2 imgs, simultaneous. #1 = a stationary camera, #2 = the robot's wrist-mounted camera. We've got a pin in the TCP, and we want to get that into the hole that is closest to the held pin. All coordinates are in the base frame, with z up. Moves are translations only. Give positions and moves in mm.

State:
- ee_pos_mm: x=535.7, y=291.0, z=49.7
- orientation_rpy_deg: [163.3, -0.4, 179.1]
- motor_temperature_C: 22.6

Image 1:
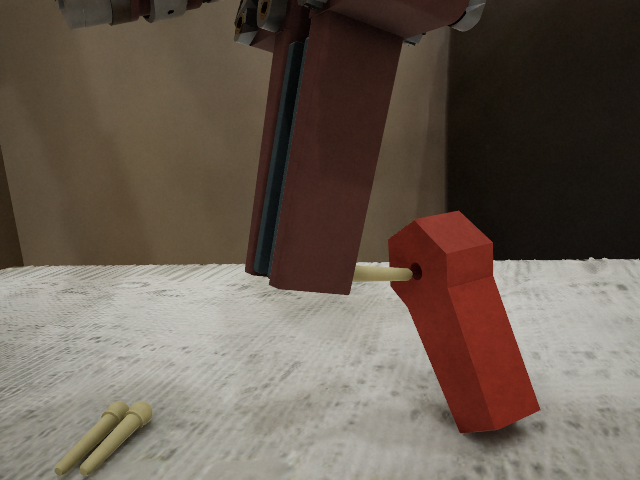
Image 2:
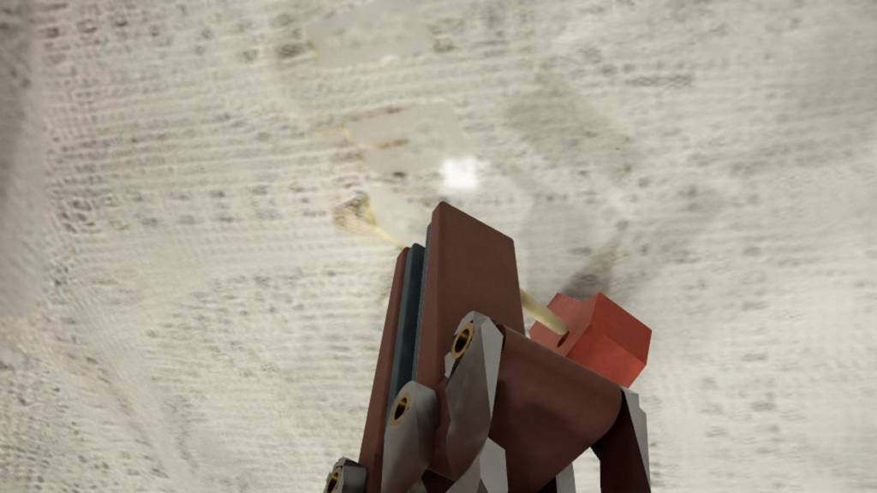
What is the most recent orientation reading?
[163.3, -0.4, 179.1]
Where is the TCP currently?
x=535.7, y=291.0, z=49.7
